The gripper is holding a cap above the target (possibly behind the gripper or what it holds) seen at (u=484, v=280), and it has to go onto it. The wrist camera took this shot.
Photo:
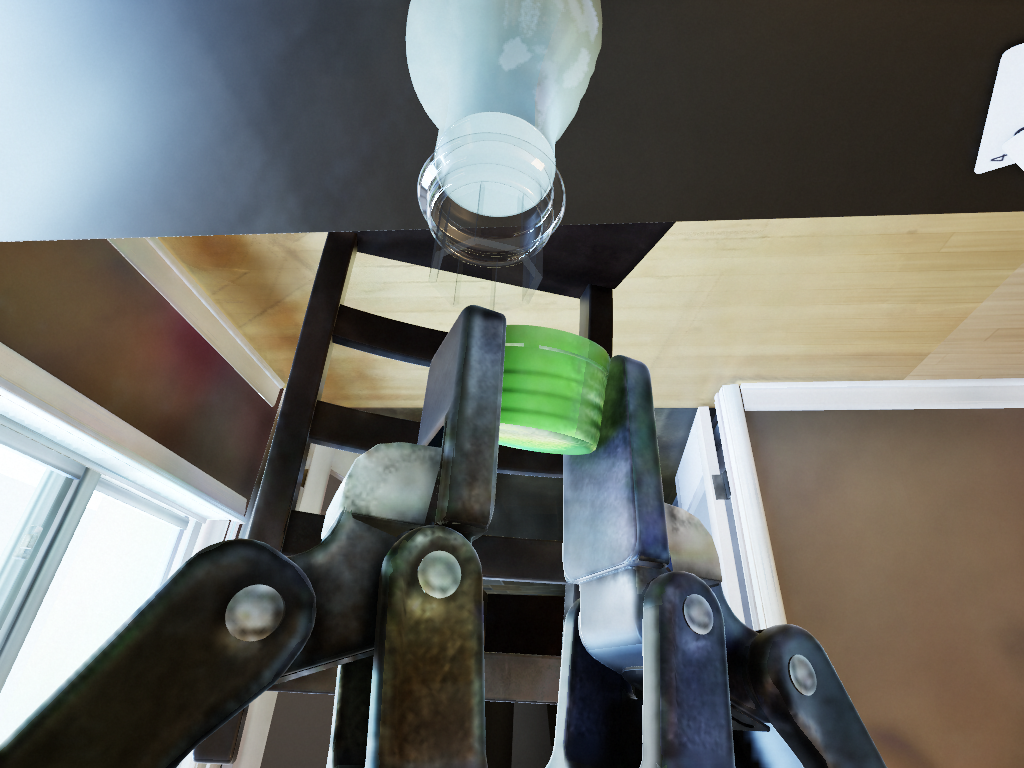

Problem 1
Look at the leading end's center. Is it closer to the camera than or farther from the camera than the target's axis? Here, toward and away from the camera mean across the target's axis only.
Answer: Farther

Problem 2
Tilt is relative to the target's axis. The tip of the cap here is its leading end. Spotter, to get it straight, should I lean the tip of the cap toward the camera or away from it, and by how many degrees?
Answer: Away from the camera, 17°

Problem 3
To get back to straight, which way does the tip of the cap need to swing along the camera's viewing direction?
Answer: Away from the camera

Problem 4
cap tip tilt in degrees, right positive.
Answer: 7

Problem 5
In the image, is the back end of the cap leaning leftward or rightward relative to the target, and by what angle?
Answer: Leftward, 7°
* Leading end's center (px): [541, 350]
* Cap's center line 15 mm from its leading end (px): [528, 427]
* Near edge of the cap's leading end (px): [544, 326]
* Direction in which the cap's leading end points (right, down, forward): [0.17, -0.96, 0.24]
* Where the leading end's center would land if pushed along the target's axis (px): [542, 317]
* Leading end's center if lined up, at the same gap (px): [481, 314]
